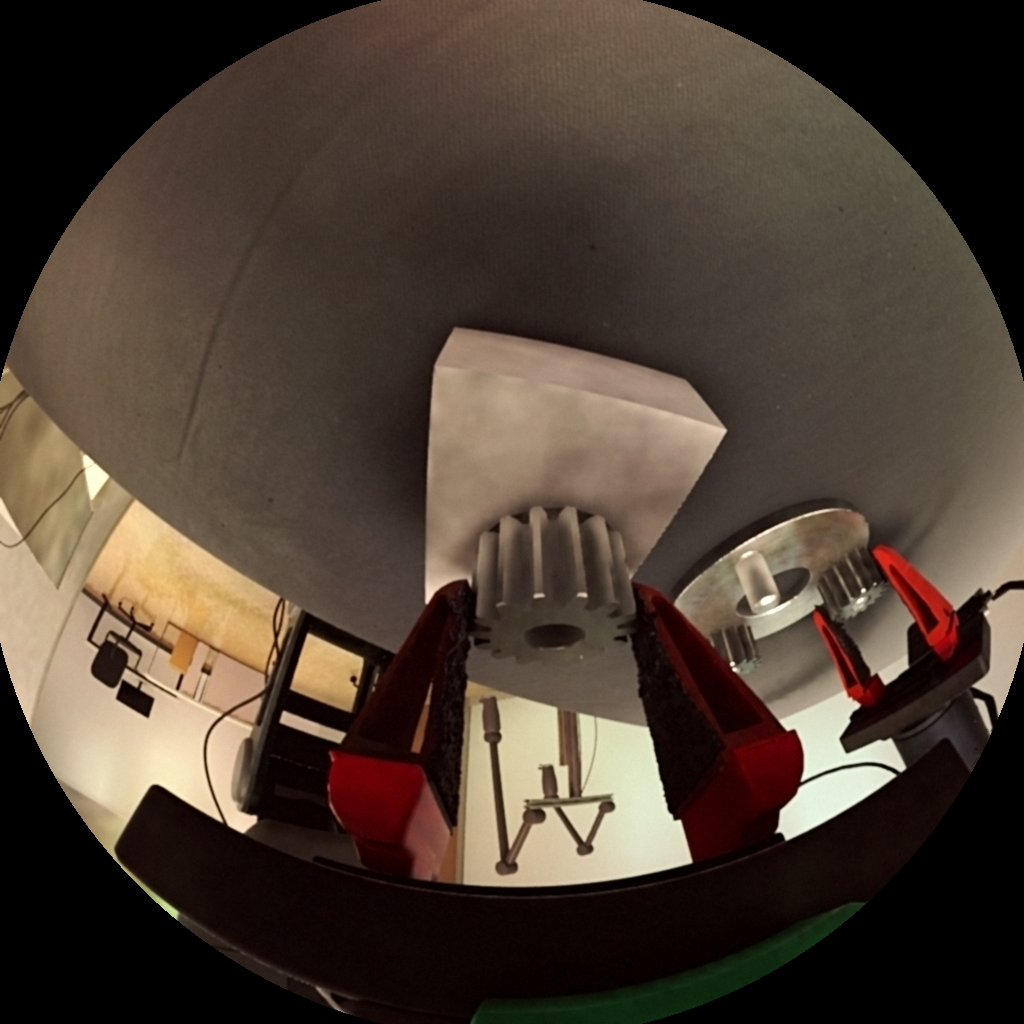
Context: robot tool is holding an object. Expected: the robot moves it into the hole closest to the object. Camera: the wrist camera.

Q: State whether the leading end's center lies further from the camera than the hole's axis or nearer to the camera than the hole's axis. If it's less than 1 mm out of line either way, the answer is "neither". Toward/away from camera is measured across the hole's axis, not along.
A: nearer
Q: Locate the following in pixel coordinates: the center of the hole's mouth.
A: x=549, y=559
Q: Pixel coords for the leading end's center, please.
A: x=549, y=557
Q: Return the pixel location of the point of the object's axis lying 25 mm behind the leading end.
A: x=553, y=637
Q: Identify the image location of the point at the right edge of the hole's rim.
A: x=621, y=553
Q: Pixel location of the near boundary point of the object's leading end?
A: x=545, y=504
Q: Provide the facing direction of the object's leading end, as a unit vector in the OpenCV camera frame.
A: [0.02, -0.72, 0.69]
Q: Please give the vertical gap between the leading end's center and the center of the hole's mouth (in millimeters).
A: 2.6 mm
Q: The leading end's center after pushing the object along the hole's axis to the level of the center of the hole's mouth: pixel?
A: x=548, y=549
